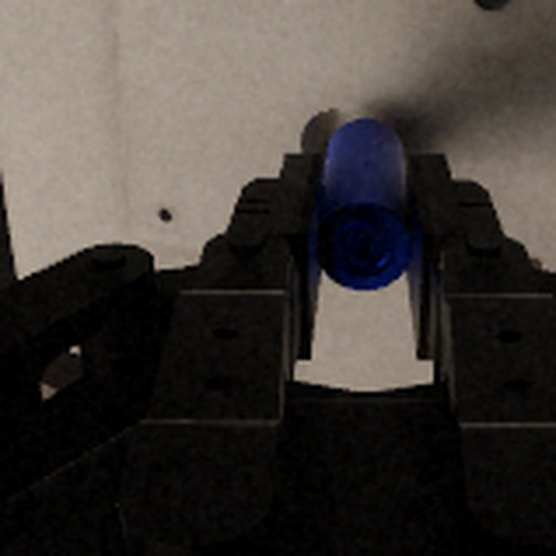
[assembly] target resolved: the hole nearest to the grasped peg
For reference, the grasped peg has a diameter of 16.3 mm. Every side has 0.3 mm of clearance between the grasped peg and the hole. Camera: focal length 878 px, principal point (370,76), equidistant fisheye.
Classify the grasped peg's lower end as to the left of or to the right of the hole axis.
right
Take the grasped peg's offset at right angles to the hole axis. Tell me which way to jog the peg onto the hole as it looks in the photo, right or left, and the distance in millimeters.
Left, 7.2 millimeters
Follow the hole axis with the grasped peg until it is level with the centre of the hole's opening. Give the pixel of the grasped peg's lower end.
(369,148)
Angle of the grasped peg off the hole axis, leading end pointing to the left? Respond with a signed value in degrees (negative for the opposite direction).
15
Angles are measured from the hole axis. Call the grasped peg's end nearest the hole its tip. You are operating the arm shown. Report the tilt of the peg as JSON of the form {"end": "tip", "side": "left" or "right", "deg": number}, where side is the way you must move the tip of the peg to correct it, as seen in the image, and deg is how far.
{"end": "tip", "side": "right", "deg": 15}
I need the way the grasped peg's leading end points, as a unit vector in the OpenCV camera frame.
[0.00, -0.24, 0.97]
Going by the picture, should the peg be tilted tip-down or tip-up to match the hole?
tip-up
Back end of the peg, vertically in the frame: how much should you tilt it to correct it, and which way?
2°, down
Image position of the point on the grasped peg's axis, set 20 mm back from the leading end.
(365,186)
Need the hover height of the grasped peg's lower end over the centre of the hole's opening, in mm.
2.9
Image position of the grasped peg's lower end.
(365,153)
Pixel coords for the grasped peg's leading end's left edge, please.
(328,153)
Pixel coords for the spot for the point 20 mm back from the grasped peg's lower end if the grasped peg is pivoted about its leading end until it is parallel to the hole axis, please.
(338,188)
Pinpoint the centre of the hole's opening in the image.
(337,147)
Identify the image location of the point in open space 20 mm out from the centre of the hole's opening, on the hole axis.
(308,180)
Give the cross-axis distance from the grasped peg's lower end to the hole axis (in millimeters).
7.2
